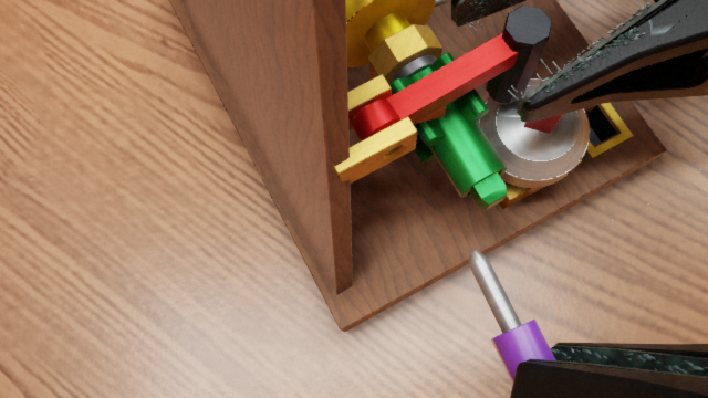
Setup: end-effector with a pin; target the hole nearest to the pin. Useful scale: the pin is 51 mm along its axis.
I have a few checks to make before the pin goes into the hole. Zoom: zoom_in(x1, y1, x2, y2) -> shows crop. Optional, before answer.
zoom_in(320, 110, 600, 390)
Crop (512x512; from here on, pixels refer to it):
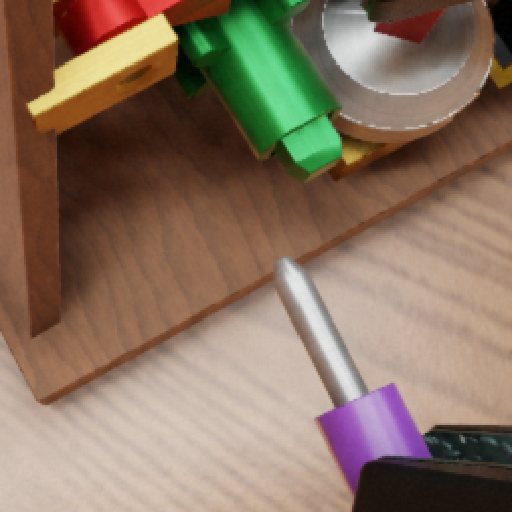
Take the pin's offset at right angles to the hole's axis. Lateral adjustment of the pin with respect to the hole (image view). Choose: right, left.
Left
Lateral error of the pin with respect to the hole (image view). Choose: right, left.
Right
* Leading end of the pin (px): (280, 259)
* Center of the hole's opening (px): (138, 77)
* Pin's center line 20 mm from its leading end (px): (337, 371)
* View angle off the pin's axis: 82.1°
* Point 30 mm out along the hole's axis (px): (227, 223)
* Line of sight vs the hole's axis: 73.5°
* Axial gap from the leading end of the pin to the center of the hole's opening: 39.6 mm
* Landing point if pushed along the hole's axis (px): (160, 63)
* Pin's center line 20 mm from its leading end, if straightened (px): (347, 366)
